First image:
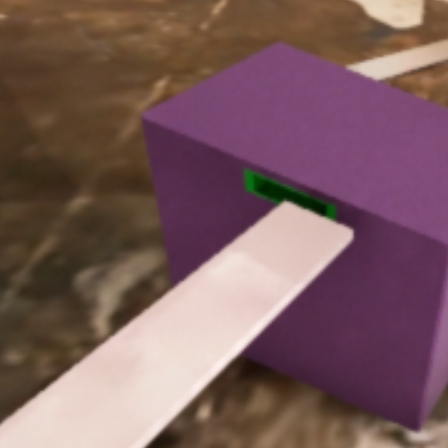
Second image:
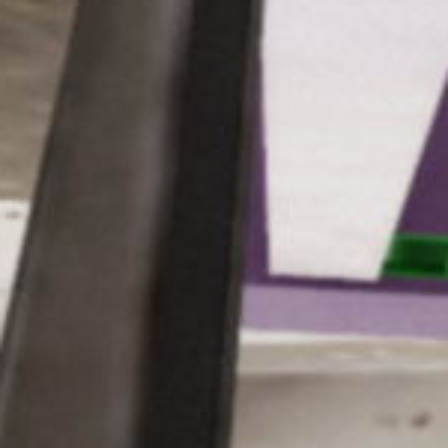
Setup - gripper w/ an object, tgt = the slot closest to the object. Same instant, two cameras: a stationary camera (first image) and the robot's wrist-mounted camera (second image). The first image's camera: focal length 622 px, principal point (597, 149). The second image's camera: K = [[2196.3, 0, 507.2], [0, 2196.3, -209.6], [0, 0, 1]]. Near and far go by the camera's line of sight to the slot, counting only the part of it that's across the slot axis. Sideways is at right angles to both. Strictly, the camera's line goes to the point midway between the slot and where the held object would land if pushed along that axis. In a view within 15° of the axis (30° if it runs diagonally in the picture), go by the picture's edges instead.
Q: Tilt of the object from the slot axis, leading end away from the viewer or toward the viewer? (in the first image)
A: Away

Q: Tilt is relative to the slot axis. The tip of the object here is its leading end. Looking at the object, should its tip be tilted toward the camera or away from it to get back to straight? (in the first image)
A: toward

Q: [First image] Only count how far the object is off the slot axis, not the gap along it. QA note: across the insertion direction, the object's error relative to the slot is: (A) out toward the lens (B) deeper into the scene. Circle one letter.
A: A
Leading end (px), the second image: (324, 267)
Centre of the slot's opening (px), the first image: (290, 198)
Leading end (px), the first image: (318, 220)

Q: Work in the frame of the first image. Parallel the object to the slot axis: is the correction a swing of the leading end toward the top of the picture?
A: Yes

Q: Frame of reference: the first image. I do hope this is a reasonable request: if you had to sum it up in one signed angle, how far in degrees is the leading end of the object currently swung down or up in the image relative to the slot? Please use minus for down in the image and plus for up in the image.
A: -2°
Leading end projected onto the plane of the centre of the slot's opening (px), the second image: (323, 273)
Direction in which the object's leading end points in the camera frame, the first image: [0.25, -0.46, 0.85]
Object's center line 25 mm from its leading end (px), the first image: (223, 304)
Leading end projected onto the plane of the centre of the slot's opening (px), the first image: (334, 205)
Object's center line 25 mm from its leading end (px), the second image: (327, 243)
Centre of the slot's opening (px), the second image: (396, 255)
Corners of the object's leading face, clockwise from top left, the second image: (271, 254), (378, 260), (376, 280), (269, 273)
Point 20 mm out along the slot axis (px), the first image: (217, 259)
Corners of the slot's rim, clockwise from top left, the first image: (253, 174), (327, 205), (326, 221), (254, 191)

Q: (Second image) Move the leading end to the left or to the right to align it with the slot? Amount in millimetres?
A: 10.5 mm right

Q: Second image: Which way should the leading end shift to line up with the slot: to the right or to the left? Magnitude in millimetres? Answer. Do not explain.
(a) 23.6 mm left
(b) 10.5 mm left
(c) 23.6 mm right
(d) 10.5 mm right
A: d
